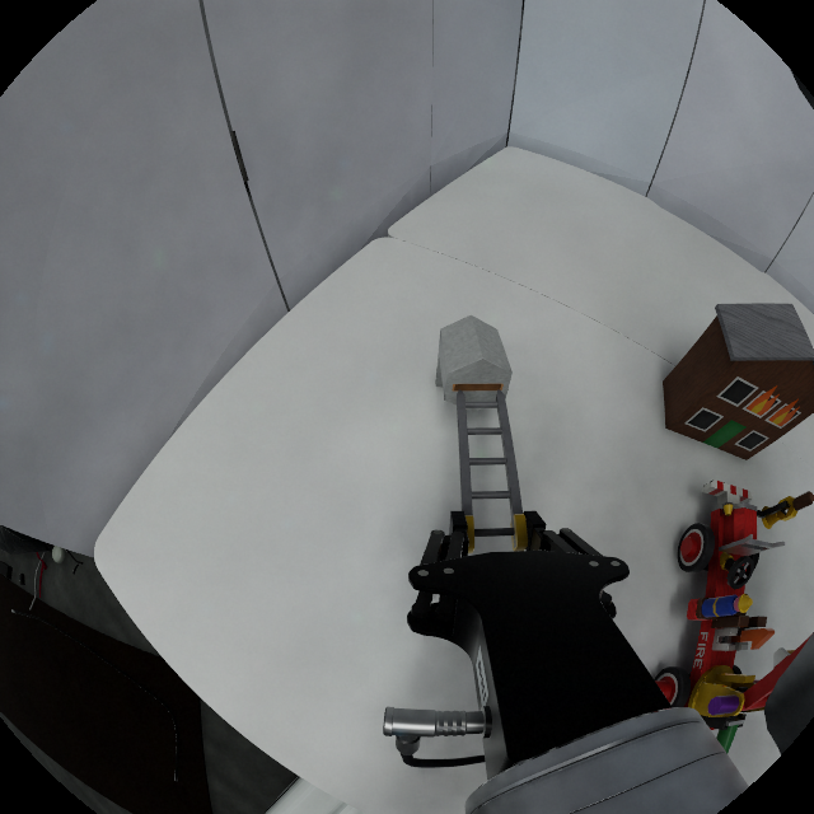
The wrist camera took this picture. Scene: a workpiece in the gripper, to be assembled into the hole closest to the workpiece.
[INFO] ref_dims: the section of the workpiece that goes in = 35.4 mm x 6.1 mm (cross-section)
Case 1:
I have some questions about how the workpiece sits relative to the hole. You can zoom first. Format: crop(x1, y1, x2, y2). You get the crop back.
crop(360, 330, 610, 580)
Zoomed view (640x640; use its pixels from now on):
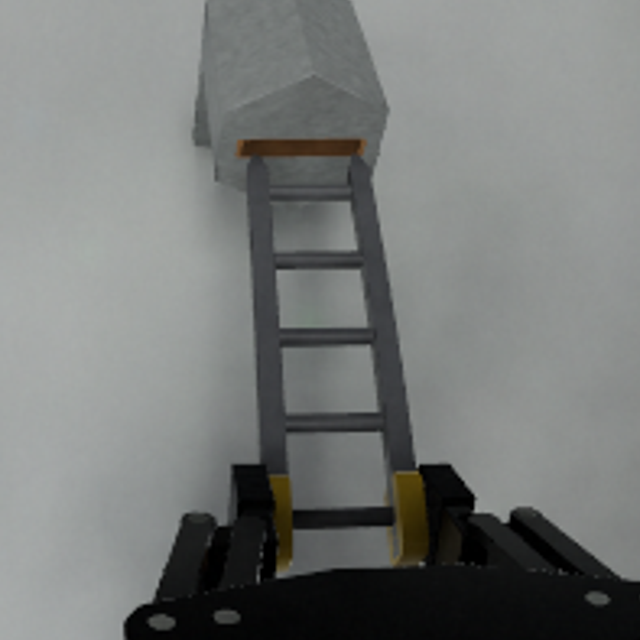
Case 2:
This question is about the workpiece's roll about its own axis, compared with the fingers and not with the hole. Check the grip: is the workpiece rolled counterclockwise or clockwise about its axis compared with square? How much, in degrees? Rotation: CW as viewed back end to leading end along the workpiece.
counterclockwise, 2 degrees
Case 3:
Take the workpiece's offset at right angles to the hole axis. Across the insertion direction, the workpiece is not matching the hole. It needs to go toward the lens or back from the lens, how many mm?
Back from the lens, 3.5 mm.
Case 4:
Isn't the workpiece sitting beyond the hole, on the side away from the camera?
No
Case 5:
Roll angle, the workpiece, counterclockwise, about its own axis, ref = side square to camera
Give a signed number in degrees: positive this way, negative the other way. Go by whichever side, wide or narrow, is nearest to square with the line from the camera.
-10
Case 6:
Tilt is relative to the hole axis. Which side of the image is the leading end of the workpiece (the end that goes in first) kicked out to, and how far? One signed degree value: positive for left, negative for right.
-4°
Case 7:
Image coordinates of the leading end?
(305, 156)
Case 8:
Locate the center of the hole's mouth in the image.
(301, 147)
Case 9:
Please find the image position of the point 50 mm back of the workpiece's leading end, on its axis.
(321, 297)
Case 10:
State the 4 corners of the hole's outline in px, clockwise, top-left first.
(242, 140), (361, 139), (357, 155), (240, 157)
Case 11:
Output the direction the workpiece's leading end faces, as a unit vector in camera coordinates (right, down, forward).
[0.05, -0.75, 0.66]
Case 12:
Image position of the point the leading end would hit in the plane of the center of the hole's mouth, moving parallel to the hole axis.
(301, 139)
